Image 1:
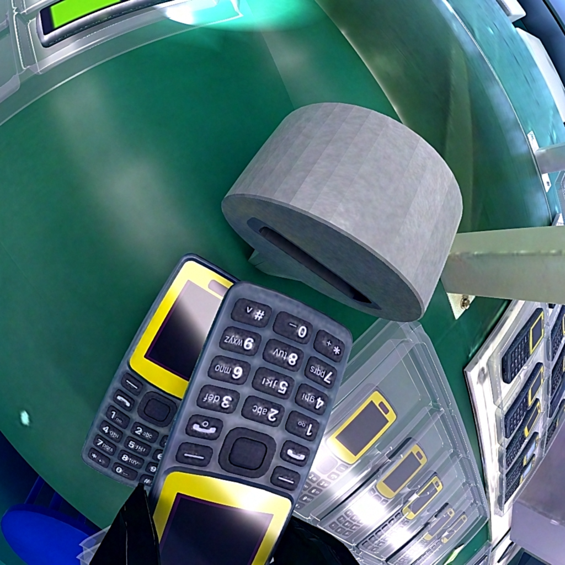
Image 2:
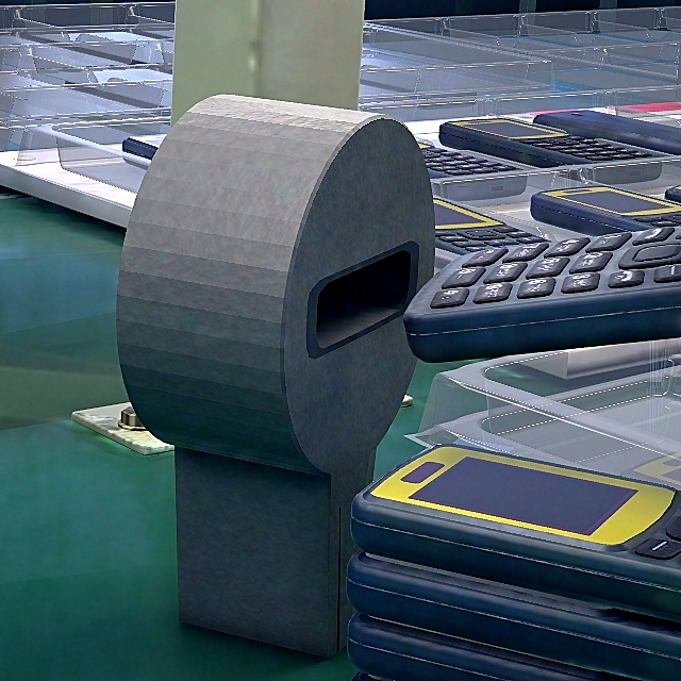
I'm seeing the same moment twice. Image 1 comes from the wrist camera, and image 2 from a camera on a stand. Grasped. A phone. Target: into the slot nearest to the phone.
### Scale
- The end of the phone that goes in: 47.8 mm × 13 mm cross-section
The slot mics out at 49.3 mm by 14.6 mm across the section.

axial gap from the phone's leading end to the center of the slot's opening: 14 mm

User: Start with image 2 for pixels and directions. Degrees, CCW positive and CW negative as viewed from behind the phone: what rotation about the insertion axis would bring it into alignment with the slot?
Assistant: -7°

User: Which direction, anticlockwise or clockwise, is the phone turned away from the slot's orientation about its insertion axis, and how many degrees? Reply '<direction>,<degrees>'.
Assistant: anticlockwise,7
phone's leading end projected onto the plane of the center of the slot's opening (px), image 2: (365, 297)
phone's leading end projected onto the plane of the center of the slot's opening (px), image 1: (316, 267)
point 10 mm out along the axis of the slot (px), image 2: (406, 304)
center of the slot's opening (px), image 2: (365, 297)
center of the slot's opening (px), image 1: (317, 267)
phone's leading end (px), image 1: (296, 302)
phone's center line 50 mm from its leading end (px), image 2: (649, 281)

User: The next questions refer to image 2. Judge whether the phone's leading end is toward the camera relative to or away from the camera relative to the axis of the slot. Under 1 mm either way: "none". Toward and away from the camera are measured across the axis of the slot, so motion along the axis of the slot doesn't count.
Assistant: none

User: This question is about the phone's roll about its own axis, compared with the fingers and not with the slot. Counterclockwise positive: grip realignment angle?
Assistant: -9°

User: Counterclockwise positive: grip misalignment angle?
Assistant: +9°
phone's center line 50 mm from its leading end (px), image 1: (246, 440)
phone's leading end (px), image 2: (424, 307)
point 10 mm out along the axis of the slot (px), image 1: (303, 292)

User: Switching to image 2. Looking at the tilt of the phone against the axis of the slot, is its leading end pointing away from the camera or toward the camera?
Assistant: toward

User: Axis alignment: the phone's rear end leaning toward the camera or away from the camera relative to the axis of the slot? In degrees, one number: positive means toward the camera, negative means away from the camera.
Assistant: -2

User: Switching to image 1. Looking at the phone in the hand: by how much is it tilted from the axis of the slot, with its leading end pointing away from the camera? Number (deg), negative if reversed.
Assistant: +11

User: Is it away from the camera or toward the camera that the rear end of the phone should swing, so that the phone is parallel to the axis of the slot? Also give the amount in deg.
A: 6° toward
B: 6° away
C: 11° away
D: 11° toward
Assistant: C
